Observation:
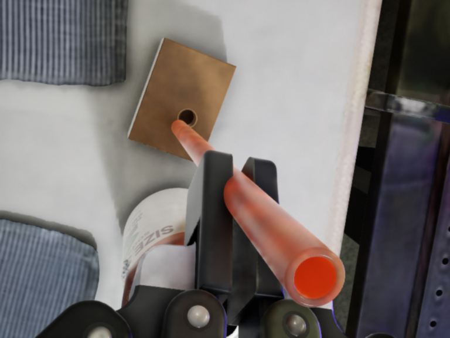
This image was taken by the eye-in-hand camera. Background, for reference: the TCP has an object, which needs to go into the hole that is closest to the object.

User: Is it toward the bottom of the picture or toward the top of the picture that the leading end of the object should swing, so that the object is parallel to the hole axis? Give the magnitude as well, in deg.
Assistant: Up, 1 degree

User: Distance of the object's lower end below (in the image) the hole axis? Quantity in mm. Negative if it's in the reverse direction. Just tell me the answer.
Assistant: 4.0

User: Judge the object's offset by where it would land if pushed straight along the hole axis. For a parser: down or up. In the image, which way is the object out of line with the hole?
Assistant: down

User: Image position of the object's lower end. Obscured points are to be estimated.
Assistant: (178, 127)

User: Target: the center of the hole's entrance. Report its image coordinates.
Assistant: (187, 118)

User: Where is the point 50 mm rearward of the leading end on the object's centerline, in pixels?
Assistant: (187, 137)

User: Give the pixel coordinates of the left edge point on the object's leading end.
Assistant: (171, 127)

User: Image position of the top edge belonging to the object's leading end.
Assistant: (178, 119)

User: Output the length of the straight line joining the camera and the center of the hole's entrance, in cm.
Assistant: 30.3 cm

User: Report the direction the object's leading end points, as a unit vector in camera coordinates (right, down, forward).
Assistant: [-0.17, -0.17, 0.97]

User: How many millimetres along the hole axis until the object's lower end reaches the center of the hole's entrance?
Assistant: Unclear from nearly end-on: probably 0 to 17 mm. A side view would help.

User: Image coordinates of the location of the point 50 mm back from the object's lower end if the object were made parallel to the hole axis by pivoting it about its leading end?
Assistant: (189, 140)

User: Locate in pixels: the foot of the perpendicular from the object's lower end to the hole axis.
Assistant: (189, 120)

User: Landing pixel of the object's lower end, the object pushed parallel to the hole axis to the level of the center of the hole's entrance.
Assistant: (177, 125)
